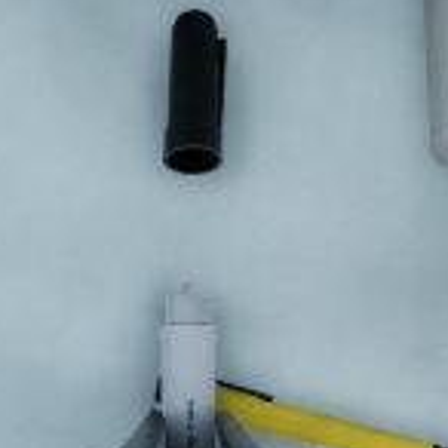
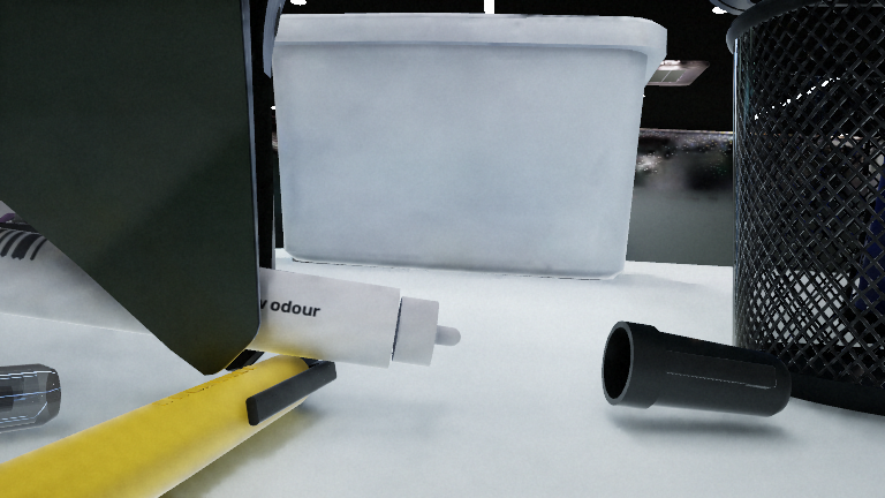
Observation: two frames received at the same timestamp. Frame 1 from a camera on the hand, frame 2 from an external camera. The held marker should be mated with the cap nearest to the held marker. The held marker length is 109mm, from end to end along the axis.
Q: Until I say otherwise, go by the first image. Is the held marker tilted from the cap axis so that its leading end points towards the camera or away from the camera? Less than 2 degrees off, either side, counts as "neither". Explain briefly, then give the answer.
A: If it were straight, the held marker would be seen about 77° from end-on
It's seen about 77° from end-on
Its back end leans 77 - 77 = 0°
Final answer: neither
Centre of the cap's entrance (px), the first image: (193,161)
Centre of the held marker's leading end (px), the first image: (189,280)
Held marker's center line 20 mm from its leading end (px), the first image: (189,353)
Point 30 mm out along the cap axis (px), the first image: (191,276)
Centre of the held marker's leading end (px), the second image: (460,338)
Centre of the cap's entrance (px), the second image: (616,362)
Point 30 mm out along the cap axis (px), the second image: (467,340)
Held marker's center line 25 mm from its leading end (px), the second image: (331,319)
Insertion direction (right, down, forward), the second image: [0.98, 0.16, 0.08]
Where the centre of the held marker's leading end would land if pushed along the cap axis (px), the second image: (615,361)
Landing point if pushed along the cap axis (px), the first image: (191,160)
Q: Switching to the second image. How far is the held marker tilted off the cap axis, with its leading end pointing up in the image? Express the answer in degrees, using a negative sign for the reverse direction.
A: 0
